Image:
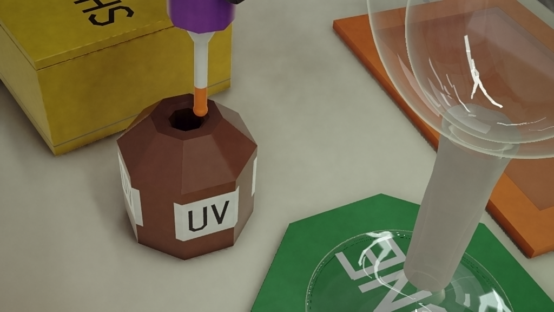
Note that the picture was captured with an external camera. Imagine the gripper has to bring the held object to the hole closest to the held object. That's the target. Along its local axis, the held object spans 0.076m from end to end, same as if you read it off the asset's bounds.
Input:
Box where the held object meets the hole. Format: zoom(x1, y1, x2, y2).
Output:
zoom(130, 40, 280, 190)
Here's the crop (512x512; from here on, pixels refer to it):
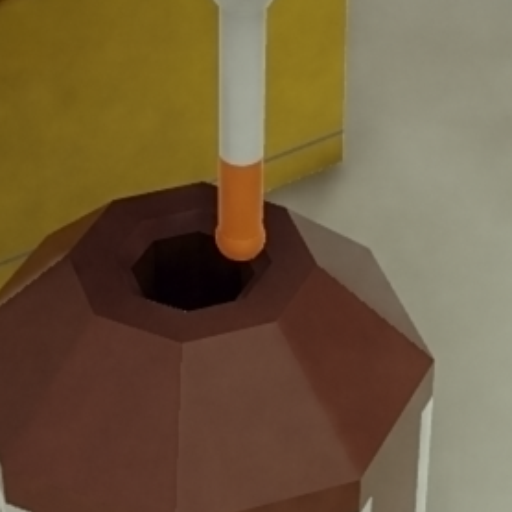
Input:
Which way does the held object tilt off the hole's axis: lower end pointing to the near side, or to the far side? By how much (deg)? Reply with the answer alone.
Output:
Near side, 1 deg
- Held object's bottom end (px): (240, 255)
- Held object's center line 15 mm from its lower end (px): (241, 124)
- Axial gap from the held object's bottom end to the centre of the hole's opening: 2.9 mm
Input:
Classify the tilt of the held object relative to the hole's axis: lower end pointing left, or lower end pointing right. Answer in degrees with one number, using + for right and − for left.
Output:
-1
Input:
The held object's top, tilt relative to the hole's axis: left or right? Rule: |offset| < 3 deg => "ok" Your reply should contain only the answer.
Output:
ok
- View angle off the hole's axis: 50 deg
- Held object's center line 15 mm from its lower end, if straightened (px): (238, 127)
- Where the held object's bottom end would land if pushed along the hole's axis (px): (240, 278)
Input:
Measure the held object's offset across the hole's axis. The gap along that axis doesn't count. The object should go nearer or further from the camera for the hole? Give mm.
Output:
Further, 3.0 mm.
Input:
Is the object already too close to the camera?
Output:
Yes
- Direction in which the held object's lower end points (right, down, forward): [-0.09, 0.73, 0.67]
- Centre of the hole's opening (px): (192, 259)
